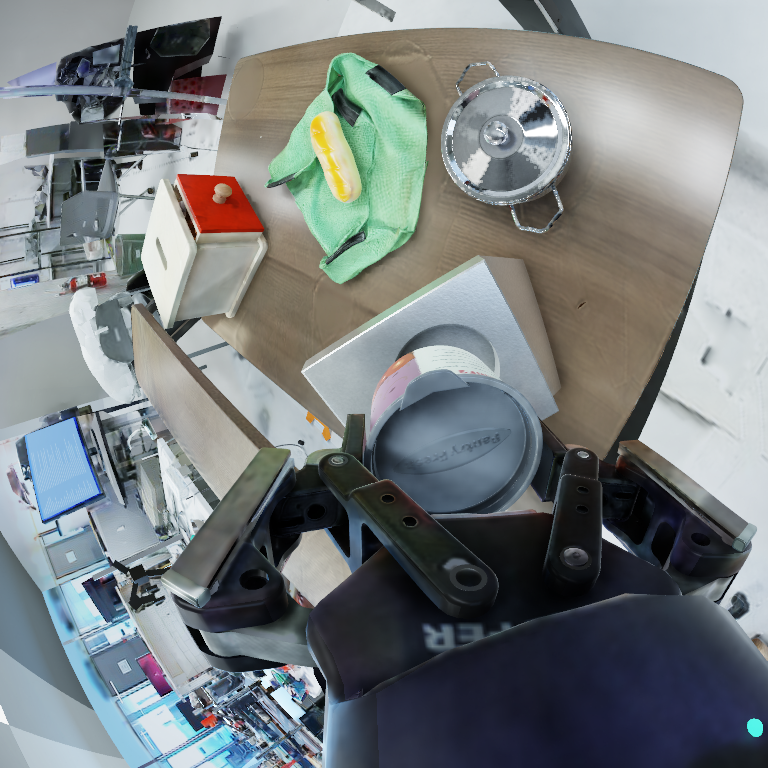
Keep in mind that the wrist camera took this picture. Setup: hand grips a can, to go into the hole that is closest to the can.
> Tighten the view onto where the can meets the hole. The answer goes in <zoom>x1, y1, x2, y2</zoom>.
<zoom>260, 250, 550, 540</zoom>
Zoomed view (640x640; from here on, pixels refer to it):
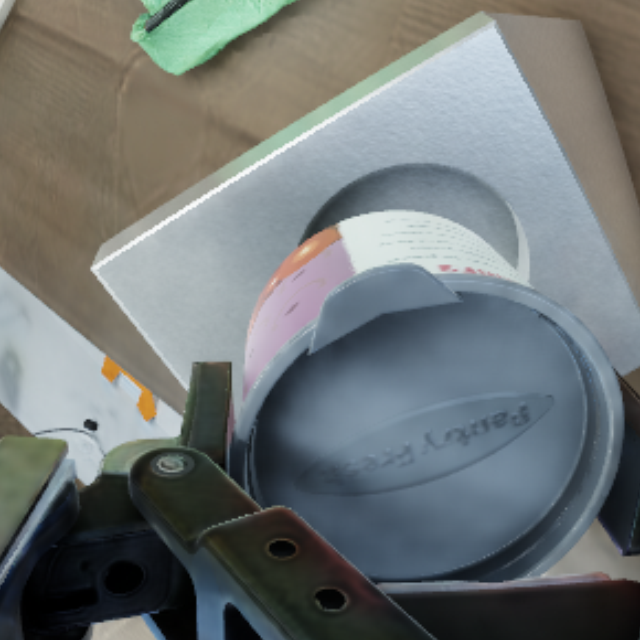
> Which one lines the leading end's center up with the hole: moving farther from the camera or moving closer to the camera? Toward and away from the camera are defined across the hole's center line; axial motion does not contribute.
Farther
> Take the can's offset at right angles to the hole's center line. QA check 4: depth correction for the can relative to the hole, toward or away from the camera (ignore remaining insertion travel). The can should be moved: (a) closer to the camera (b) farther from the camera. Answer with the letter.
b
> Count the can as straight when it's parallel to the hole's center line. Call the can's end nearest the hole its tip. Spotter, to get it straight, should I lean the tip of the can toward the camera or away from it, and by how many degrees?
Toward the camera, 4°
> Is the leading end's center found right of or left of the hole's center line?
Left
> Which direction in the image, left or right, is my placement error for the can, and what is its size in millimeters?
Left, 10.1 mm
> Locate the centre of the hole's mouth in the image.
(412, 280)
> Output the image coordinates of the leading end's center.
(388, 346)
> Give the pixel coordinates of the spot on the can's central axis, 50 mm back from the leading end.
(432, 467)
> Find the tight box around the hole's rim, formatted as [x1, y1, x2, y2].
[291, 163, 529, 384]
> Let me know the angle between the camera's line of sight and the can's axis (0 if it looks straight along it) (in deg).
25°
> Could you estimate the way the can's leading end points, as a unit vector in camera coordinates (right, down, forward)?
[-0.03, -0.35, 0.94]
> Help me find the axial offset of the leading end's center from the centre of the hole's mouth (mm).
46.5 mm
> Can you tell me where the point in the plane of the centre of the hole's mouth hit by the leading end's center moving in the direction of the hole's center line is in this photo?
(367, 262)
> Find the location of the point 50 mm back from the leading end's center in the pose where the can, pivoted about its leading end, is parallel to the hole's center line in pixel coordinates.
(420, 488)
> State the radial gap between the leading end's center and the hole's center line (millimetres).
13.4 mm
